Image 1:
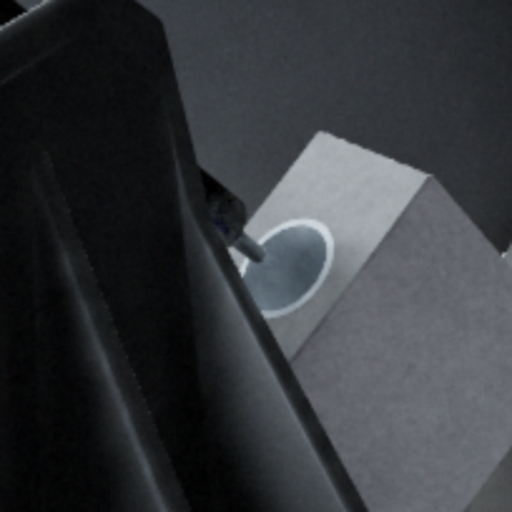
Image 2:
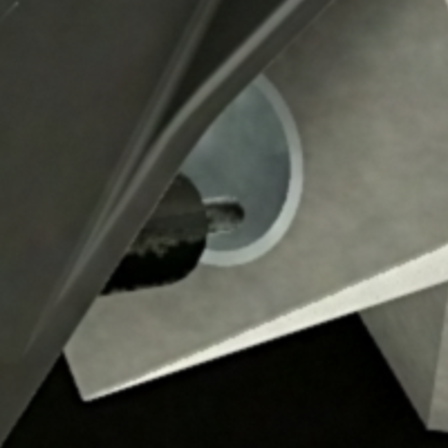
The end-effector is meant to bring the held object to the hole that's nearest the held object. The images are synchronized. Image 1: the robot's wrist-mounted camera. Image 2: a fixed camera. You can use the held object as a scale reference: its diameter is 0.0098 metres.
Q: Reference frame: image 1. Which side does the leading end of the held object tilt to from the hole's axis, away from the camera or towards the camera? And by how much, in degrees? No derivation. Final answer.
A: away, 4 degrees
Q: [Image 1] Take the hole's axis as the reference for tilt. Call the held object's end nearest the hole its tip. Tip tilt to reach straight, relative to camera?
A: 4° toward the camera.
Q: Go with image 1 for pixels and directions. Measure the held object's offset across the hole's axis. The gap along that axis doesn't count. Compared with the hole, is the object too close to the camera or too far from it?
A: Too far
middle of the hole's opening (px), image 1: (283, 267)
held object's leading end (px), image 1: (262, 258)
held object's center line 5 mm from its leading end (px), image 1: (240, 241)
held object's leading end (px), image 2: (237, 212)
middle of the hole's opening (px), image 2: (212, 158)
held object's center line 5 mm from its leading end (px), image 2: (194, 218)
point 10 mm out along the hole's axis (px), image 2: (120, 181)
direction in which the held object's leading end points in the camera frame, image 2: [0.62, -0.08, 0.78]
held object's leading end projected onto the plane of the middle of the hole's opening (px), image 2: (239, 211)
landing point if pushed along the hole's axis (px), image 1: (263, 259)
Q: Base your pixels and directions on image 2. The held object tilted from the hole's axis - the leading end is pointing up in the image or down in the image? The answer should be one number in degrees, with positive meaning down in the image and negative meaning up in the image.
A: 4
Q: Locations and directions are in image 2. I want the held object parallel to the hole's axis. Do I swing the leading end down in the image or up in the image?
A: up
